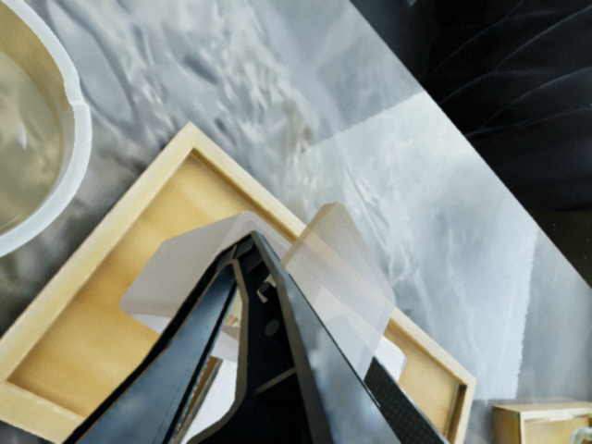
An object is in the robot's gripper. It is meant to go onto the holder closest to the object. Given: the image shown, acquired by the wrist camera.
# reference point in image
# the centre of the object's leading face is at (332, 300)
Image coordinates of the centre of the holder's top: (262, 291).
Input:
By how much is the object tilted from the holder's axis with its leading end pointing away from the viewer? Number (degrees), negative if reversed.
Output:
-10
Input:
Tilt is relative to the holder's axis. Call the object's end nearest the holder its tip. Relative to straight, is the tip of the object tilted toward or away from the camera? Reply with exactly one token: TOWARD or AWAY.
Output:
TOWARD
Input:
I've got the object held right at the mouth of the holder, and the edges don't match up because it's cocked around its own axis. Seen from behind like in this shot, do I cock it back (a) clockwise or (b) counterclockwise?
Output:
b
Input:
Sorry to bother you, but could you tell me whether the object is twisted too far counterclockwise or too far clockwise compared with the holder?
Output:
Clockwise
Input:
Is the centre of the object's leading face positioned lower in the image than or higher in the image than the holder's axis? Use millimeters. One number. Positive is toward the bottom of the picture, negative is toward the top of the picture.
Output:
3
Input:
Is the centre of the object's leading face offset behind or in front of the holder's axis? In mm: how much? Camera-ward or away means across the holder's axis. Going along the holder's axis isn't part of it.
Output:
4 mm behind
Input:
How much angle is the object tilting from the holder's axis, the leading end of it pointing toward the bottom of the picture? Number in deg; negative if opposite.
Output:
0
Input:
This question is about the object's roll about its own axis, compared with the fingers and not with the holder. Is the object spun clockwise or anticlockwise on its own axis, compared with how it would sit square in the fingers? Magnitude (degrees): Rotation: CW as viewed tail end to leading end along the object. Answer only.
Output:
12 degrees clockwise
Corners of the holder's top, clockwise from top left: (245, 204), (328, 274), (279, 380), (174, 314)
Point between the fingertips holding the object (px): (288, 290)
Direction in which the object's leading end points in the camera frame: [-0.73, 0.13, 0.67]
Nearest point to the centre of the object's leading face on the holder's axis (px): (321, 290)
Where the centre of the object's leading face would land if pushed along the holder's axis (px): (271, 300)
